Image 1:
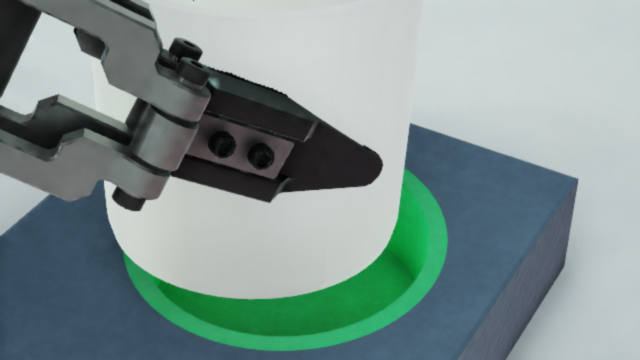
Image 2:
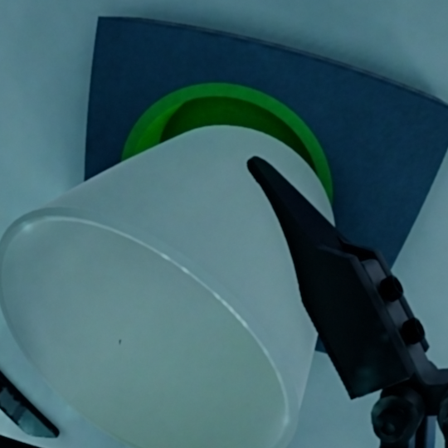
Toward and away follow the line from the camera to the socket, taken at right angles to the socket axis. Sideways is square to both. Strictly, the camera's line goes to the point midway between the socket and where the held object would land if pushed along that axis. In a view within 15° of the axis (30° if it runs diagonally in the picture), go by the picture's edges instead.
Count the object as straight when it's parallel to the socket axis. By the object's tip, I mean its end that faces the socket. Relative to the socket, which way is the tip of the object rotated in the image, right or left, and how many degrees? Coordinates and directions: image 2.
Right, 6 degrees

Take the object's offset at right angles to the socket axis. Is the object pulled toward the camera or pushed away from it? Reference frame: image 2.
pushed

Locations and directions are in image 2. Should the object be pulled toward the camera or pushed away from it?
pulled

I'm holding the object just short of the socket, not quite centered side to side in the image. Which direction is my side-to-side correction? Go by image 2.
Leftward.
